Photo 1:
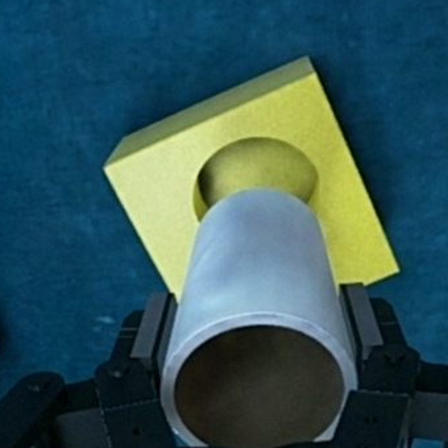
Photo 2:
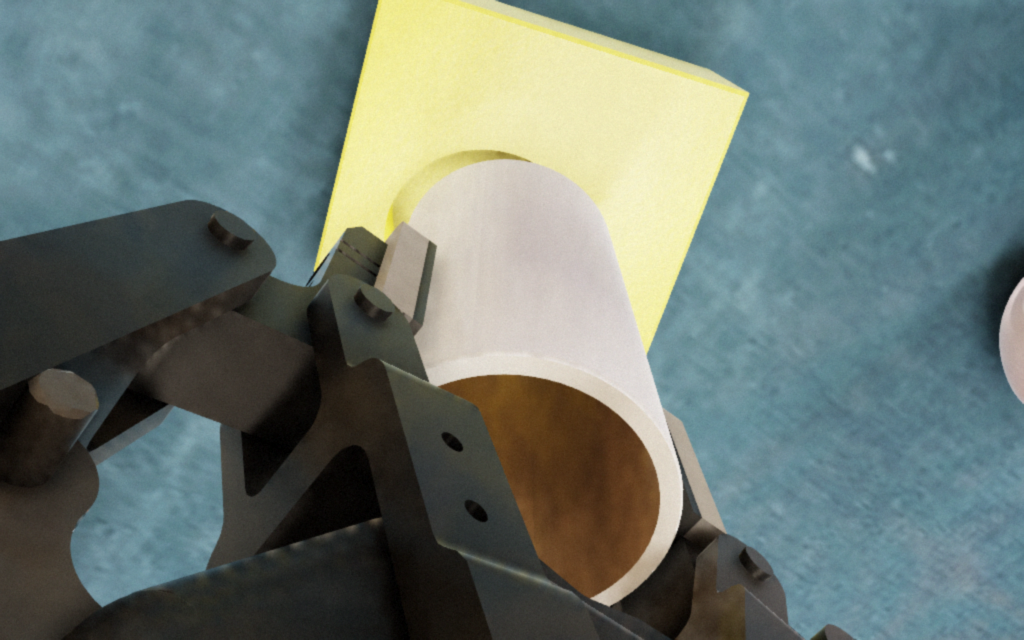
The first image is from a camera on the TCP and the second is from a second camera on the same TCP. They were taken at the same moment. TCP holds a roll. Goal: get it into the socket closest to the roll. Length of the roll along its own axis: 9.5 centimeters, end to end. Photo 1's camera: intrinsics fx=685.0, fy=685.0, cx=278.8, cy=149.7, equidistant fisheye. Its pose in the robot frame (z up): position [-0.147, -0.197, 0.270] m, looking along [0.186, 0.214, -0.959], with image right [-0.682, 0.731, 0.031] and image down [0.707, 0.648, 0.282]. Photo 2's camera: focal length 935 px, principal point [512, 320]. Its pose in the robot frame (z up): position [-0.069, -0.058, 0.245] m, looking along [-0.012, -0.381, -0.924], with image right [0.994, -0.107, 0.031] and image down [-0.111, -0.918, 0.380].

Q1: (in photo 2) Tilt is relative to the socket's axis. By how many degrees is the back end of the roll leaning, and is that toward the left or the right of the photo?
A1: 2°, toward the left.
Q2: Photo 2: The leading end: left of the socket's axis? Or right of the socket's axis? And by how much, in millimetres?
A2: 5.6 mm right
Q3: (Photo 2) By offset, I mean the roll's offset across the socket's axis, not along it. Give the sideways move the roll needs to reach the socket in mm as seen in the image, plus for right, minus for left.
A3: -5.6 mm
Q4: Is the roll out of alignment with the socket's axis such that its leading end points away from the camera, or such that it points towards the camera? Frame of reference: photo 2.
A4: Towards
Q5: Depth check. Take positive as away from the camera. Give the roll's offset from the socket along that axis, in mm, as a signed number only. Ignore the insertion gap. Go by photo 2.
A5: -6.6
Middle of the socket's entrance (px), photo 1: [257, 197]
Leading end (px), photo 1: [258, 247]
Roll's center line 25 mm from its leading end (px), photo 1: [258, 275]
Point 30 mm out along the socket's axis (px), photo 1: [257, 225]
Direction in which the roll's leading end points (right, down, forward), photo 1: [-0.03, -0.24, 0.97]
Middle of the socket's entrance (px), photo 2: [485, 245]
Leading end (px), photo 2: [508, 256]
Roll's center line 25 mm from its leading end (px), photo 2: [508, 299]
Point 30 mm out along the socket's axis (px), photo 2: [485, 285]
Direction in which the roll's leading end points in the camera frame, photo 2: [0.00, -0.41, 0.91]
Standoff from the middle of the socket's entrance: 29.9 mm
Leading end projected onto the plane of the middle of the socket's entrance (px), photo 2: [505, 219]
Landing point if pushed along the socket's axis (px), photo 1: [258, 216]
